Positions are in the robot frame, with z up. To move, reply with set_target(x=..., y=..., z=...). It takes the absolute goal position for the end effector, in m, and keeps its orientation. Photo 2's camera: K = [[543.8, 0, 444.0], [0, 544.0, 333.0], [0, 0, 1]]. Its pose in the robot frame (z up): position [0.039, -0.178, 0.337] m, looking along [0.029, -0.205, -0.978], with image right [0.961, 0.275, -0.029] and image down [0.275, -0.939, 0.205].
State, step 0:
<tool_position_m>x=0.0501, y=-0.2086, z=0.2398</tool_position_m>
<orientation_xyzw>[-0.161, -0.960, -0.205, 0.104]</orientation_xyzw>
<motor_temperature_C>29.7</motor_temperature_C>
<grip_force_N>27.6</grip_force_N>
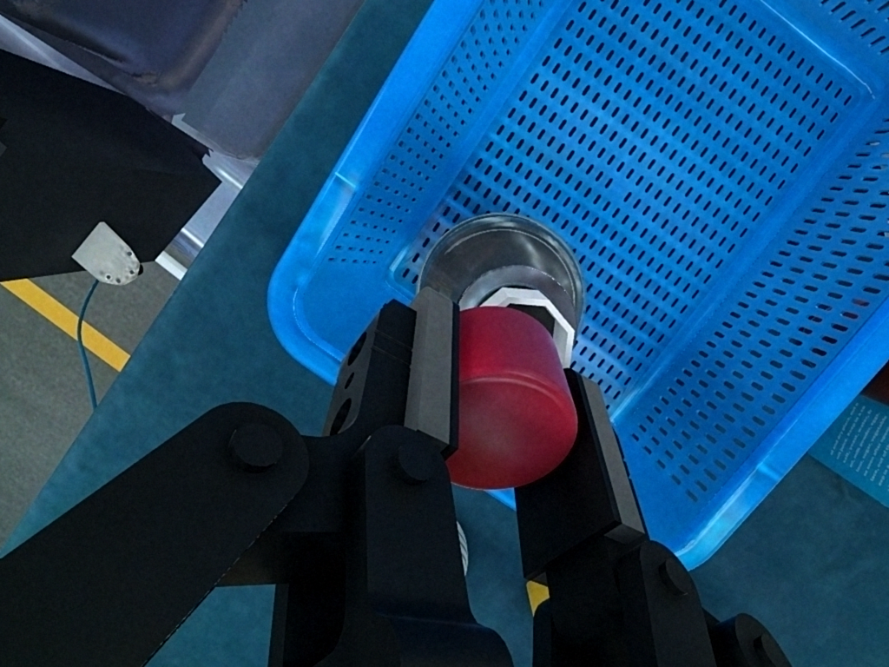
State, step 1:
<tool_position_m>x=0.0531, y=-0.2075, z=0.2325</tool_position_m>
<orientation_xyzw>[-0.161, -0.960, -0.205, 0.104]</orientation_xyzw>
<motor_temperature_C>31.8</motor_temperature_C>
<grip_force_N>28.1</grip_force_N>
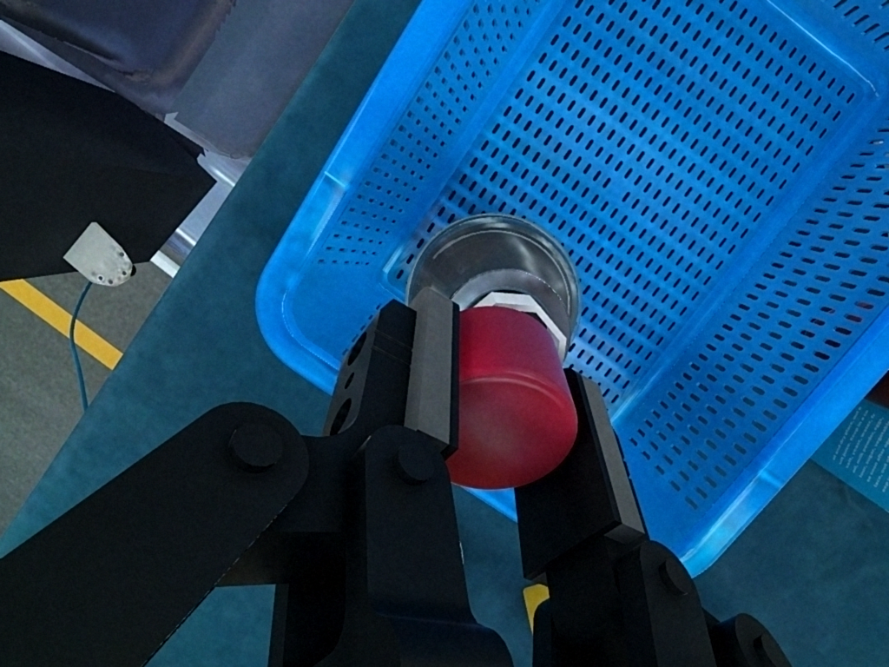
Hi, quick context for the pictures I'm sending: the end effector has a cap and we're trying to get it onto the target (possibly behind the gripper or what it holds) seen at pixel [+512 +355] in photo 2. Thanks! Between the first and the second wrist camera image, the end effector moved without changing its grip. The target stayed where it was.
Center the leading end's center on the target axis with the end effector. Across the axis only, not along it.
set_target(x=0.0587, y=-0.2051, z=0.2325)
